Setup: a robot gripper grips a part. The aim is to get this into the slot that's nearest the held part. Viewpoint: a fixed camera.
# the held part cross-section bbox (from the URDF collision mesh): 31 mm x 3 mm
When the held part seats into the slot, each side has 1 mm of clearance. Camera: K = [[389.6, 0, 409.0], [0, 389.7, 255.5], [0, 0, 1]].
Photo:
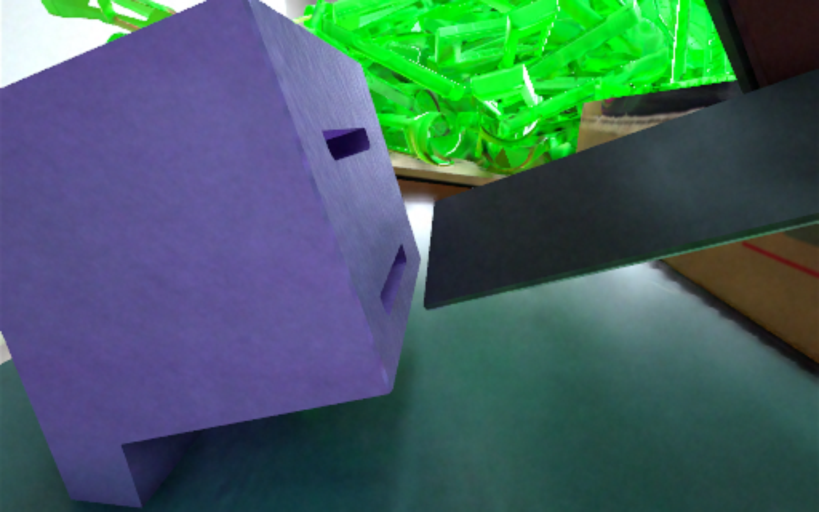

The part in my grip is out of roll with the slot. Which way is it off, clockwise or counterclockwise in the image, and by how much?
Counterclockwise, by 24°.
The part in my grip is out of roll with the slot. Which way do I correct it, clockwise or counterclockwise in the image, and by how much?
Clockwise, by 24°.
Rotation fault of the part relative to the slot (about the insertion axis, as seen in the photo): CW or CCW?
CCW
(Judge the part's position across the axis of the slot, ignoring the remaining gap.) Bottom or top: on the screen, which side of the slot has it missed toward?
top
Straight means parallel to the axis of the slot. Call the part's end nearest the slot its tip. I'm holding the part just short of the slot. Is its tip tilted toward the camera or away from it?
Away from the camera.
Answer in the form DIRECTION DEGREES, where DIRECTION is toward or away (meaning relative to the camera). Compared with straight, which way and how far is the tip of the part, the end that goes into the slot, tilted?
away 12
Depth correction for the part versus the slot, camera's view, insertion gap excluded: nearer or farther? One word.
farther
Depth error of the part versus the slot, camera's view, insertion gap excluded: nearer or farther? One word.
nearer
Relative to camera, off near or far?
Near
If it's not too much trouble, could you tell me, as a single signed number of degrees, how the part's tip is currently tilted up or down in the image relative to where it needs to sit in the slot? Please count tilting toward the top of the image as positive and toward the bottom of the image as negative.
-2°
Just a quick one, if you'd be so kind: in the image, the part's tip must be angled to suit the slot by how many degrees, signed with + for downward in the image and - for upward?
-2°
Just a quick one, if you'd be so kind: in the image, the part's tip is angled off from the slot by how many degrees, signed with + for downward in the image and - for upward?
+2°
